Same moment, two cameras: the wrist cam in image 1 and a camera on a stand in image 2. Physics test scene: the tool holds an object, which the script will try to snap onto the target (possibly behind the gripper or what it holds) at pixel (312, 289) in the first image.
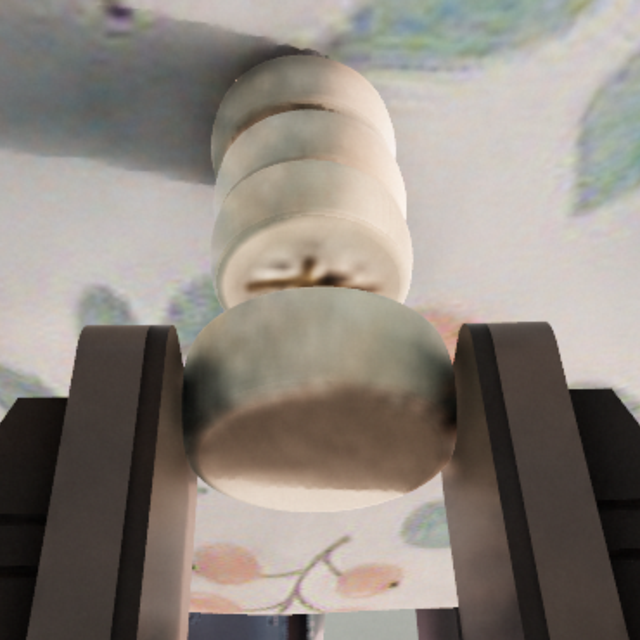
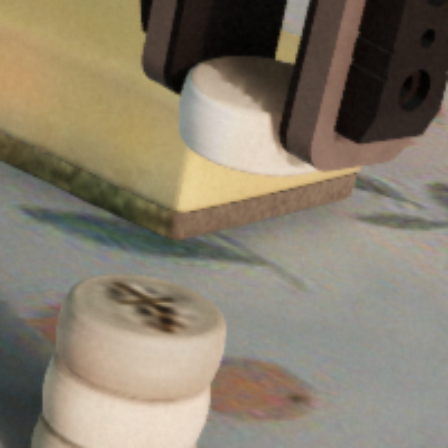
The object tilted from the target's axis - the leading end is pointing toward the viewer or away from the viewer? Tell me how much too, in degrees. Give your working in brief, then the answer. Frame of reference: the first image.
Leading end at (318, 362)
10 mm back along its center line: (322, 457)
If it were straight, that would be at (321, 451)
The difference has a component of 6.1 px away from the viewer
At about 6.47 px/mm, that's 6.1 / 6.47 = 0.9 mm
Its tail end leans asin(0.9 / 10) = 5° that way, so its leading end points toward the viewer
Answer: Toward, 5 degrees
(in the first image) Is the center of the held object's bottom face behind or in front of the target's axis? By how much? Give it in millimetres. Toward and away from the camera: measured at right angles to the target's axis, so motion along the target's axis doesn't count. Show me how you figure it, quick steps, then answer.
The first image: leading end at (318, 362), target at (312, 289)
The second image: leading end at (257, 145), target at (147, 305)
Let g be the gap along the axis, d the offset away from the first image's camera, and s the offset to the right in the first image
s ≈ 0.3 mm
In the first image it looks 6.7 mm out along the axis: 0.72 g + 0.69 d = 6.7
In the second image it looks 26.9 mm out along the axis: 0.92 g - 0.29 d - 0.27 s = 26.9
Solving: g = 24.4 mm, d = -15.7 mm
Answer: In front, 15.7 mm
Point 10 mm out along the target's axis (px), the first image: (315, 352)
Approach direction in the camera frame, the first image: [-0.07, -0.81, 0.59]
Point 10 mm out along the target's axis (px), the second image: (161, 244)
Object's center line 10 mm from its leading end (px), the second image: (267, 84)
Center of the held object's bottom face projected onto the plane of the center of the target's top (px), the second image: (223, 290)
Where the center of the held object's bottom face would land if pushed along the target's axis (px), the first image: (312, 187)
